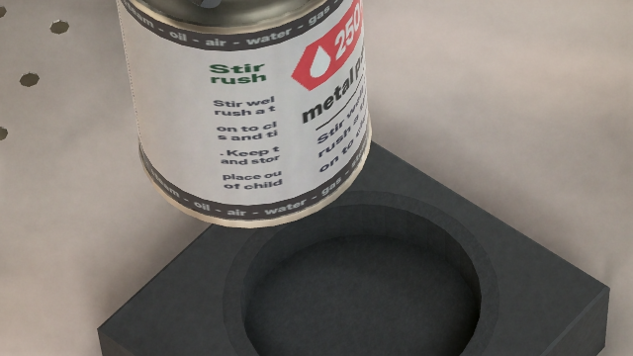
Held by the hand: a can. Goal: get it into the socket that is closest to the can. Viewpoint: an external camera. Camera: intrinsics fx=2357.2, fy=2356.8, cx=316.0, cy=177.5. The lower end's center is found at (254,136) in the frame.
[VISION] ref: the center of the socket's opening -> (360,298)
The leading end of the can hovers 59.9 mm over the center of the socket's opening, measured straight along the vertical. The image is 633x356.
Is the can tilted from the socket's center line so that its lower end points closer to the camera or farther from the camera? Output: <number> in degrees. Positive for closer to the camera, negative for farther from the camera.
0
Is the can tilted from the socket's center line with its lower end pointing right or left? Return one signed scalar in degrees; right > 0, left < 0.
0
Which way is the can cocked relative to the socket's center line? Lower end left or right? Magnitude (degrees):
0°
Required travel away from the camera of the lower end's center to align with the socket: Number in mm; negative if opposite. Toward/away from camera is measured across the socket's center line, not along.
-14.5
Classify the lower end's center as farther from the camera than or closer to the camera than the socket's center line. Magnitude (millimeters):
farther, 14.5 mm
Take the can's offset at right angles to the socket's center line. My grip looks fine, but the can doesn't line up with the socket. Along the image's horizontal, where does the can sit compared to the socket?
To the left of it.
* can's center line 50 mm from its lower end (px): (241,14)
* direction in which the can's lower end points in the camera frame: [0.05, 0.64, 0.77]
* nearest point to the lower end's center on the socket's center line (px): (354,169)
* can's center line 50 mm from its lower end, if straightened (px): (243,14)
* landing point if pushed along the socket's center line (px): (267,266)
